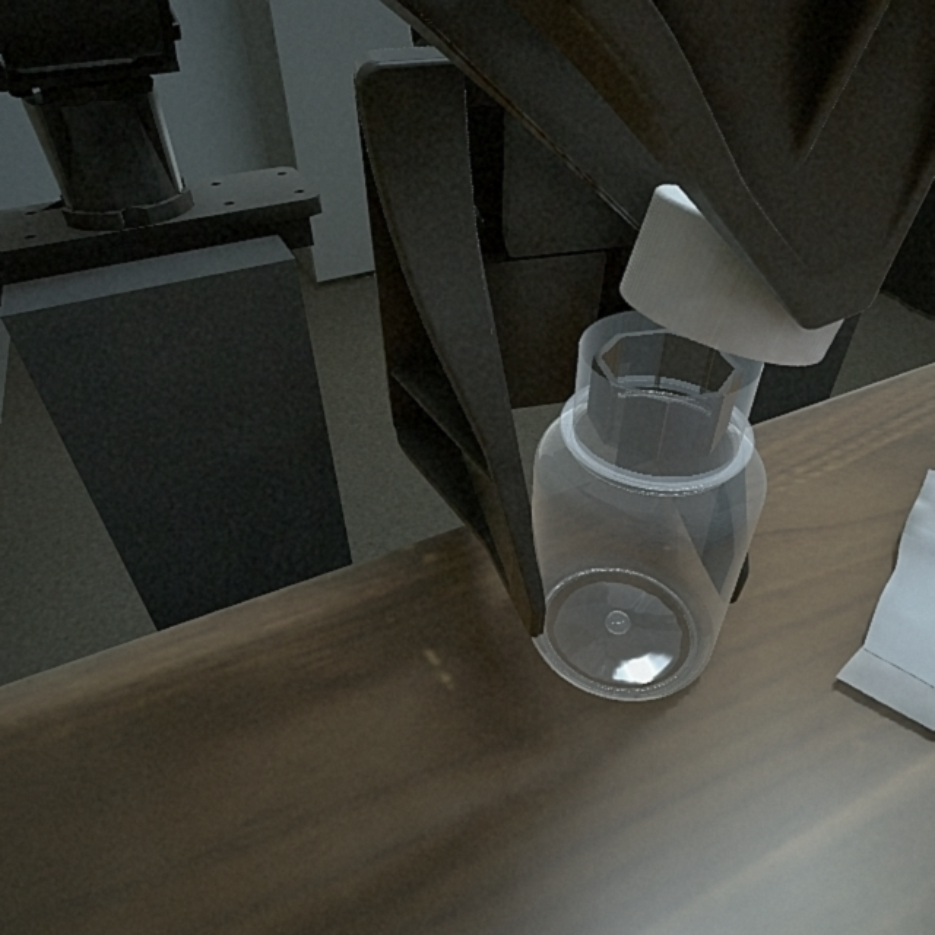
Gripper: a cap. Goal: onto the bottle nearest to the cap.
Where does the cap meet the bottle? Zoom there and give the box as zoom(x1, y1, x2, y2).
zoom(470, 110, 890, 530)
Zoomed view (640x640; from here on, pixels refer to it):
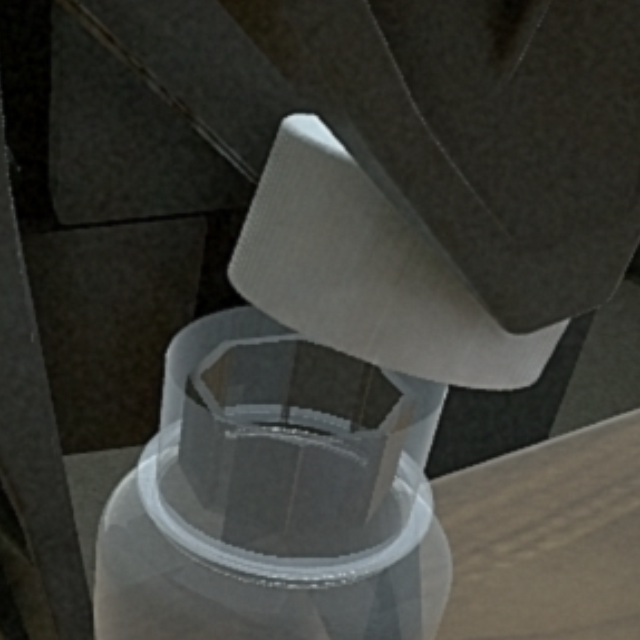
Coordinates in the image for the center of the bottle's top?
[300, 384]
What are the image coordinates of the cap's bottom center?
[379, 317]
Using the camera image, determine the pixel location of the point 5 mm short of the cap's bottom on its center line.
[397, 277]
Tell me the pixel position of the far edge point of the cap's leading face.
[377, 279]
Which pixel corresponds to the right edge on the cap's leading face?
[537, 370]
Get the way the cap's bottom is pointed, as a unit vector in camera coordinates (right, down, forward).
[-0.23, 0.82, 0.53]
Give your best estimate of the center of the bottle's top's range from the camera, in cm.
13.0 cm
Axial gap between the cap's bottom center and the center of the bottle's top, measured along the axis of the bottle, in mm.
6.4 mm
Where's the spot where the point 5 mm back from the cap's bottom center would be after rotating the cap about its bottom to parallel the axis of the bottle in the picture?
[388, 278]
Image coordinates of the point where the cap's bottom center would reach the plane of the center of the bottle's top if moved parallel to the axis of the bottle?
[367, 365]
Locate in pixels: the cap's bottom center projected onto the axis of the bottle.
[309, 336]
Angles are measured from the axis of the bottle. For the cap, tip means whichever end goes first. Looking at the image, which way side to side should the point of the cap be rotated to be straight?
Right
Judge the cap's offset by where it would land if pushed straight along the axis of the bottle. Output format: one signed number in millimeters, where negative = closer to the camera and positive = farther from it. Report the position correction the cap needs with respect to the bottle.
-7.1
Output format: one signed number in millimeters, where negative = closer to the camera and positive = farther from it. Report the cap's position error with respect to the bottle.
7.1
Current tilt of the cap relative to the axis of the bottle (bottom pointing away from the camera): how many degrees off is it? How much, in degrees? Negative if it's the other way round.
-11
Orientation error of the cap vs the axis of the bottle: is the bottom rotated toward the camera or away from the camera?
toward
